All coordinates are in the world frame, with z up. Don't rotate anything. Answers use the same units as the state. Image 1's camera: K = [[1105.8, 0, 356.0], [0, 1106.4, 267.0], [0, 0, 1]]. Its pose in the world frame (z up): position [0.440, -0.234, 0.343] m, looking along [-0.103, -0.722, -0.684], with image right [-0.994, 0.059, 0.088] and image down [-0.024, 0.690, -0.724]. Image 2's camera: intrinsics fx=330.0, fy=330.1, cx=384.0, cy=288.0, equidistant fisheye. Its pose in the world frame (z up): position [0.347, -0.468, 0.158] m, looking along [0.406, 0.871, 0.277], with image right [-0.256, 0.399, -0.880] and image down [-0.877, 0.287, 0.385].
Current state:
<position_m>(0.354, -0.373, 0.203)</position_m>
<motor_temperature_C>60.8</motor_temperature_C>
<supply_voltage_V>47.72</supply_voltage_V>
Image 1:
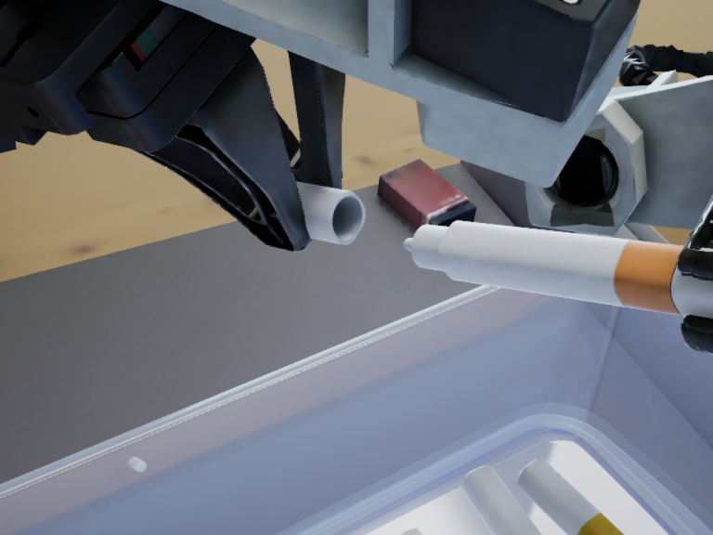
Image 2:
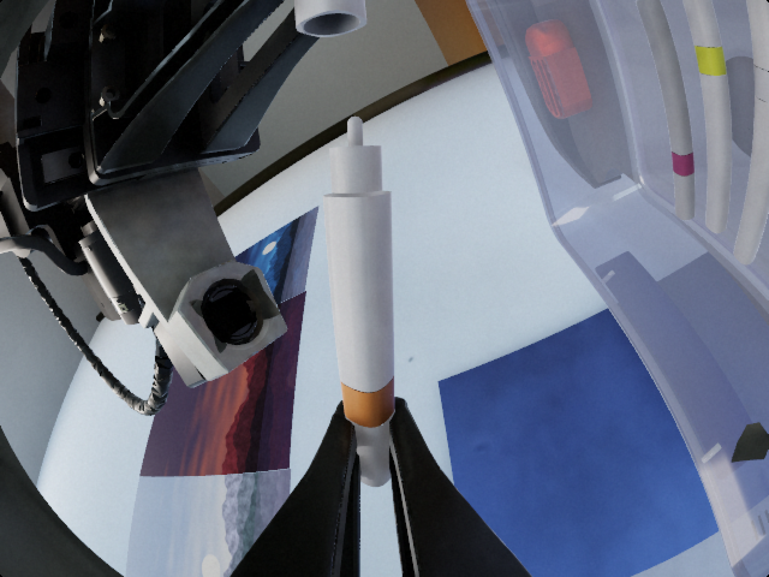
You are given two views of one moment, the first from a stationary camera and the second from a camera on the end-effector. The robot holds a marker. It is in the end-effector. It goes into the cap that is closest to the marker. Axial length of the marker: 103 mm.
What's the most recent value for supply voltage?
47.72 V

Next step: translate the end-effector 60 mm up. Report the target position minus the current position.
(0.000, 0.000, 0.060)
